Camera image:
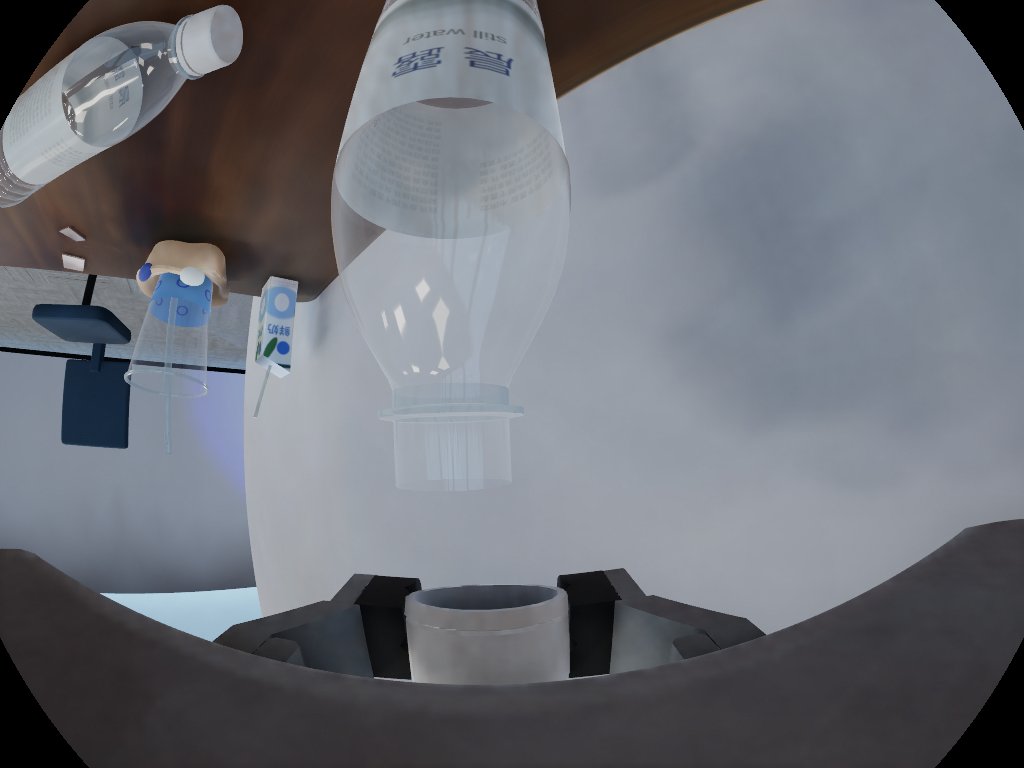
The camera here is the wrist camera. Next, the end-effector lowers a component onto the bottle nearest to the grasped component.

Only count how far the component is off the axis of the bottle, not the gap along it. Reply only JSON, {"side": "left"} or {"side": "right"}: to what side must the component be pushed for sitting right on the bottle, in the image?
{"side": "left"}

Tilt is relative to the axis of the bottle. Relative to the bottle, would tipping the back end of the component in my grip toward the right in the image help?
Yes

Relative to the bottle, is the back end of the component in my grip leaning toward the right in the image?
No

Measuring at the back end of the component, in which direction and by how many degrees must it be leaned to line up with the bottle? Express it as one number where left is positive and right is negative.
-2°

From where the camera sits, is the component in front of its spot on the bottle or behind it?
in front

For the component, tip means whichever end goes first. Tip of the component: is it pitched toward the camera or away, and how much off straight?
Away, 12°
